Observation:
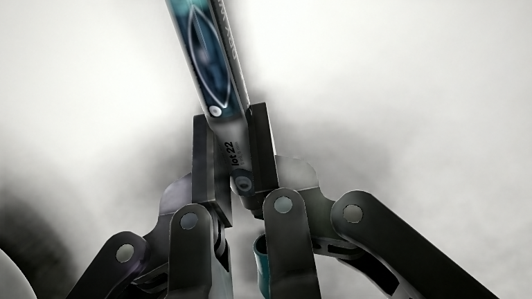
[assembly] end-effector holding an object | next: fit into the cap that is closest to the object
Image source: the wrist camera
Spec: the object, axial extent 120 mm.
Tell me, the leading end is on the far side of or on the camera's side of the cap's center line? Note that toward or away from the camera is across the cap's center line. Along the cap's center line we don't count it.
Far side

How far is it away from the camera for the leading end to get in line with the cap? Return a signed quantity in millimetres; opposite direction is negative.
-2.3

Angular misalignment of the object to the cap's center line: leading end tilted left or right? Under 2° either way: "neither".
neither

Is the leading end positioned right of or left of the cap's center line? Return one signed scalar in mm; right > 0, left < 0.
+0.5

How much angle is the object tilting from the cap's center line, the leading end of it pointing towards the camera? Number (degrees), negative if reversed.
-11.9

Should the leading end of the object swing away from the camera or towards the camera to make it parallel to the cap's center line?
Towards
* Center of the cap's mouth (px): (269, 243)
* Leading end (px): (262, 217)
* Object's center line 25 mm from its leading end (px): (251, 180)
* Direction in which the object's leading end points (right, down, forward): [0.18, 0.75, 0.64]
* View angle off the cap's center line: 47.4°
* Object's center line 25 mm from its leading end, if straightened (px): (248, 173)
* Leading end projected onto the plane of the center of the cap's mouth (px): (269, 239)
